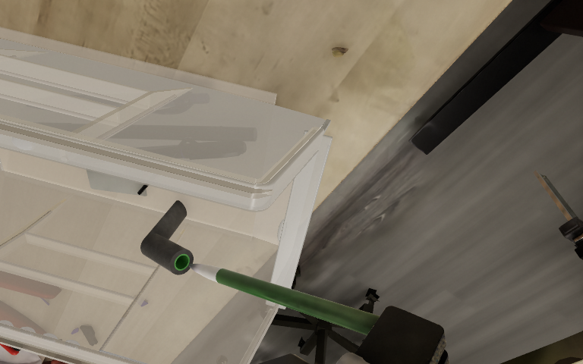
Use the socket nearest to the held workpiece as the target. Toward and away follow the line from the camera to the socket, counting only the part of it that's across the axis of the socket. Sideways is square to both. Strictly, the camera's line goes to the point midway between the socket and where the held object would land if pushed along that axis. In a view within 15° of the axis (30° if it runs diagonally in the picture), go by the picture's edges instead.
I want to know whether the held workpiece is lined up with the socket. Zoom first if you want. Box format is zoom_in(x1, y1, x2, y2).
zoom_in(150, 220, 250, 320)
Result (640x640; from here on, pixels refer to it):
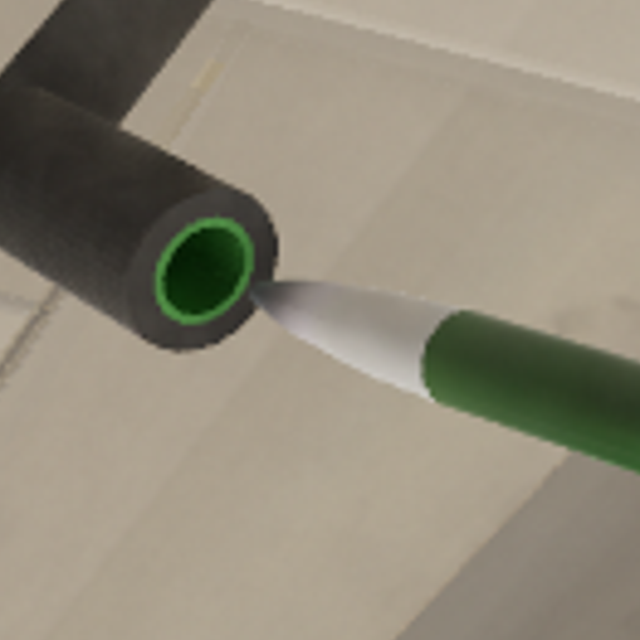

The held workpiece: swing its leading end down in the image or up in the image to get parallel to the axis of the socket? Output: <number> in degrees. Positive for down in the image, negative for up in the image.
-7

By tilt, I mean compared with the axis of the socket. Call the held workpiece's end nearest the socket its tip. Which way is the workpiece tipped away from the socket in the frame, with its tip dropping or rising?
dropping

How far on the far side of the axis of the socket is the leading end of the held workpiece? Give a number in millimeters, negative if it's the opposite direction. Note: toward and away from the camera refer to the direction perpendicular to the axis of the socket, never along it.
4

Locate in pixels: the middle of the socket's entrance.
(204, 270)

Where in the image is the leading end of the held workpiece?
(252, 290)

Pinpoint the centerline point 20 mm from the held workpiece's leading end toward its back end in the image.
(377, 330)

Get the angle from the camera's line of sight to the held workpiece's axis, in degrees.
37

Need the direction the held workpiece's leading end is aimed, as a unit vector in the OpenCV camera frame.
[-0.77, -0.04, 0.63]

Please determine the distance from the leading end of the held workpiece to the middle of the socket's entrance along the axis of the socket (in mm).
2

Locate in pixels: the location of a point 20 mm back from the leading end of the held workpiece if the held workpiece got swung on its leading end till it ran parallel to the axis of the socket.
(369, 356)

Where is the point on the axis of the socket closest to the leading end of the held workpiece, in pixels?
(217, 277)

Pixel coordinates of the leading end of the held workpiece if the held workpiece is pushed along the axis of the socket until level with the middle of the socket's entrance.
(239, 282)

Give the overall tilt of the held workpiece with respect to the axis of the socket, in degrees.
7
